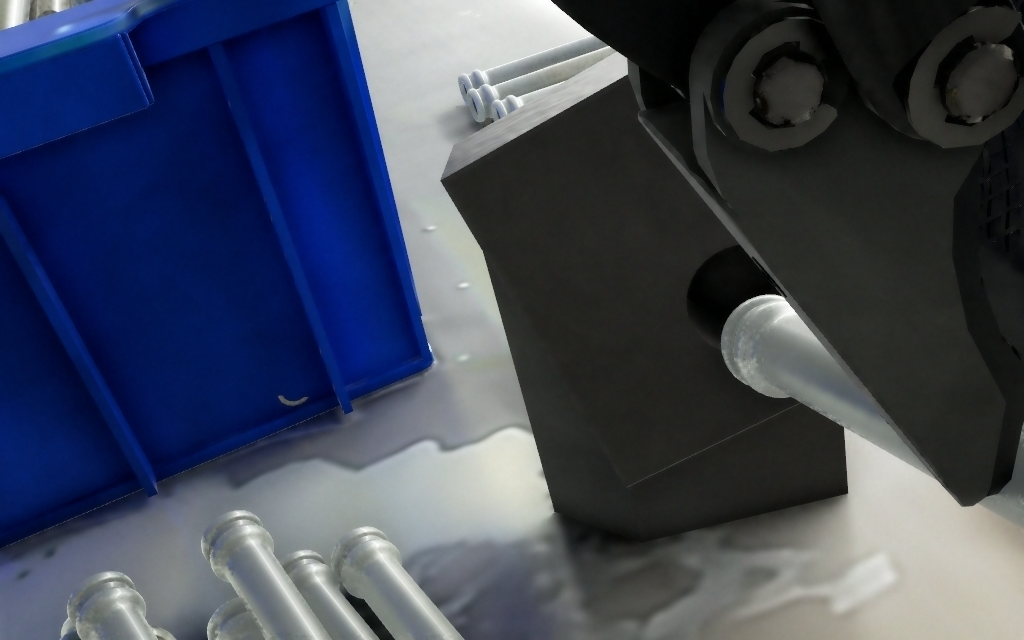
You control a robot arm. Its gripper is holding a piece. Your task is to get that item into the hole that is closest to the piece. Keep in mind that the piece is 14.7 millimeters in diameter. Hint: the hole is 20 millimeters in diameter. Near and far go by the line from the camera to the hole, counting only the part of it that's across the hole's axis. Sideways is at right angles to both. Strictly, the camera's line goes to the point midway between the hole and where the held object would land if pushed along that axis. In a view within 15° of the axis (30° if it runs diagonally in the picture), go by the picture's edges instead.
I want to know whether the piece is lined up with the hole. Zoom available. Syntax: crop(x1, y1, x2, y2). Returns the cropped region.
crop(600, 190, 890, 480)
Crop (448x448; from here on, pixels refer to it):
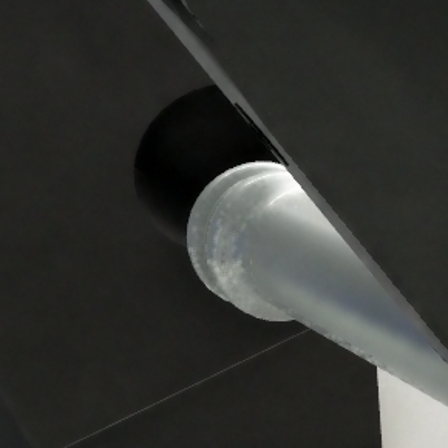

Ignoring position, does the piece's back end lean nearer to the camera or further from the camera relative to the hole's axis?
nearer

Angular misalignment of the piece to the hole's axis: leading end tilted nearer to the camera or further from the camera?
further

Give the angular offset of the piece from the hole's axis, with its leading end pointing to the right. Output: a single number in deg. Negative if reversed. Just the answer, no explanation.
-14

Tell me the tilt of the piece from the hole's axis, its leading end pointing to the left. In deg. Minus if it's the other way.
14

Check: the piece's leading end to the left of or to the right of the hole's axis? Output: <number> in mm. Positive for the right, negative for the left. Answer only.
-0.4

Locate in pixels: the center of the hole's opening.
(223, 169)

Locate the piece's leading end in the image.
(252, 231)

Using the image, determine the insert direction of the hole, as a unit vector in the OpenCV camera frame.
[0.02, -0.34, 0.94]

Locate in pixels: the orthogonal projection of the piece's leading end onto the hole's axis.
(256, 229)

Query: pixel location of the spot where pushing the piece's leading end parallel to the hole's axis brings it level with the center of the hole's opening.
(219, 171)
